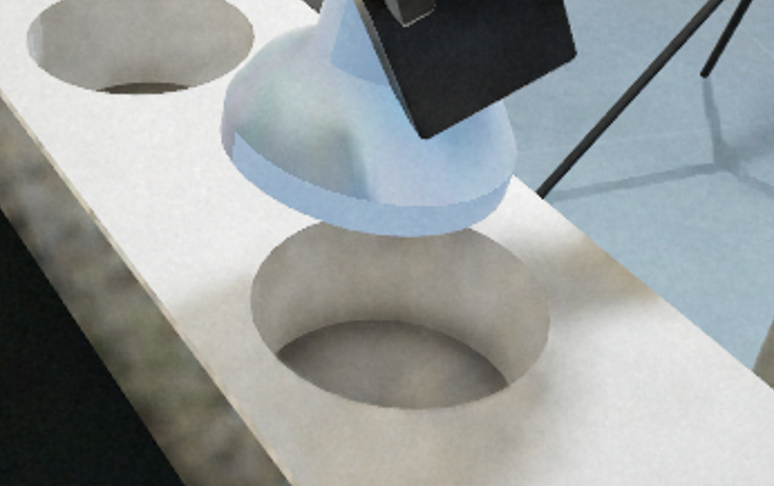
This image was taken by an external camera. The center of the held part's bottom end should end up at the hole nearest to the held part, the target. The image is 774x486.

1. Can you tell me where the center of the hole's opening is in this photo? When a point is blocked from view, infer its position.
[399, 301]
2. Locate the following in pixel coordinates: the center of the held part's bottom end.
[364, 149]
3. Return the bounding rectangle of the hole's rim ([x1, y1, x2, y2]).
[251, 212, 549, 408]
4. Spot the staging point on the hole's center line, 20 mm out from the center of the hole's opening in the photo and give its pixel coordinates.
[416, 167]
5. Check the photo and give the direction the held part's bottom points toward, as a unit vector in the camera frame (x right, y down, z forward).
[-0.17, 0.75, 0.64]
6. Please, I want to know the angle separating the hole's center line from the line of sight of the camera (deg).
49 degrees
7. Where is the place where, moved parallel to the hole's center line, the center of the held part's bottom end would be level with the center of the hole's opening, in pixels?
[355, 257]
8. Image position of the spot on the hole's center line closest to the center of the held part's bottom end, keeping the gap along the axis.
[413, 191]
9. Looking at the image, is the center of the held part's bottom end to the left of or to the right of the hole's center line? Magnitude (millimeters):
left, 6.2 mm
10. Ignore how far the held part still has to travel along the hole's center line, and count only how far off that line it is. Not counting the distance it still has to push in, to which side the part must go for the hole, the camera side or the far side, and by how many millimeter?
To the camera side, 7.7 mm.
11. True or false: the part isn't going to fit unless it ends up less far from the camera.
True
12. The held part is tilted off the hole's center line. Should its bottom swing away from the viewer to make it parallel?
yes
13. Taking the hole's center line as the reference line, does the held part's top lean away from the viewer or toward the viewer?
away
